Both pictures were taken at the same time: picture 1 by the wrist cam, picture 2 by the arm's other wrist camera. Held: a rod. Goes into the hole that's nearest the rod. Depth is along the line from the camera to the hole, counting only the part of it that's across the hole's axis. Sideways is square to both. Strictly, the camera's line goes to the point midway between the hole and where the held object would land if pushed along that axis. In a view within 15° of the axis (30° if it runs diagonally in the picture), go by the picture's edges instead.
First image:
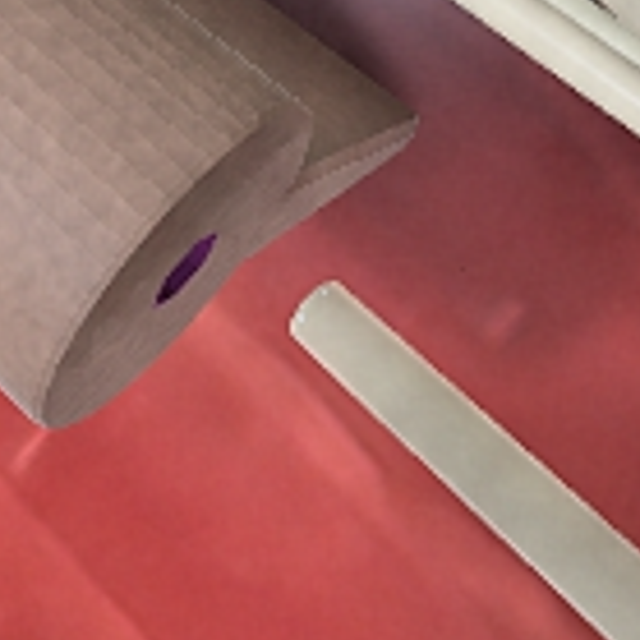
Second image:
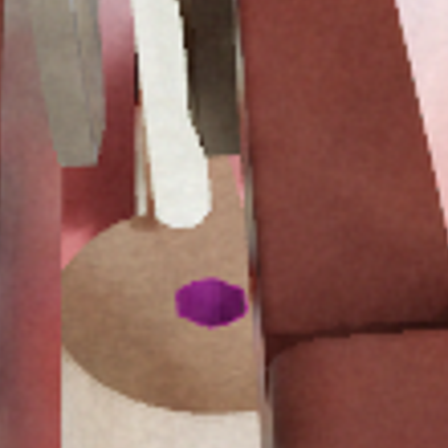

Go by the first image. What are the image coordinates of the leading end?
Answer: [314, 308]
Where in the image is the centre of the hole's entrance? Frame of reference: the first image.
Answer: [186, 269]
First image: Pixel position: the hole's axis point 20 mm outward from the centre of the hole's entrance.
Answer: [408, 463]
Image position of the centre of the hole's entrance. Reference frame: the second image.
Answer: [211, 302]
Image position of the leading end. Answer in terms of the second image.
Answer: [182, 205]
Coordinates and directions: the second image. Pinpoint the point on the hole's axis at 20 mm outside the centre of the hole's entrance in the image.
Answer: [215, 125]
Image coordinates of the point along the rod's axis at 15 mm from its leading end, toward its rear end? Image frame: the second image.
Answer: [172, 97]
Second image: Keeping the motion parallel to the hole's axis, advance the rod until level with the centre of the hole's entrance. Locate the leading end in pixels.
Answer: [181, 278]
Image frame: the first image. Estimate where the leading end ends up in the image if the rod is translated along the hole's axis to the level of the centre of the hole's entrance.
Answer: [224, 232]
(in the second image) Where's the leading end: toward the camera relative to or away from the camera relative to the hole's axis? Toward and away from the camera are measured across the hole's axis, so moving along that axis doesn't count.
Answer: away
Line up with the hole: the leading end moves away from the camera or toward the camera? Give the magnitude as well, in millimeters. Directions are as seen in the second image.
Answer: 3 mm toward
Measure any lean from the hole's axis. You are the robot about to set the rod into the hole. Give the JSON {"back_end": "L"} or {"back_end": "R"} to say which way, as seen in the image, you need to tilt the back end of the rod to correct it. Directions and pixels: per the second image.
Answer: {"back_end": "R"}
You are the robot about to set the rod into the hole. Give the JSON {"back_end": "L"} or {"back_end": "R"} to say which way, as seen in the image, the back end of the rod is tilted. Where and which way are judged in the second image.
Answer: {"back_end": "L"}
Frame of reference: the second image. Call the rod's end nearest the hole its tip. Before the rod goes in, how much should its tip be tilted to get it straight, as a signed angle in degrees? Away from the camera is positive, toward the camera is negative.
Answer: -15°
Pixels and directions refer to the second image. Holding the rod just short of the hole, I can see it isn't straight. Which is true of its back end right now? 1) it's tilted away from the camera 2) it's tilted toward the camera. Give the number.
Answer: 2
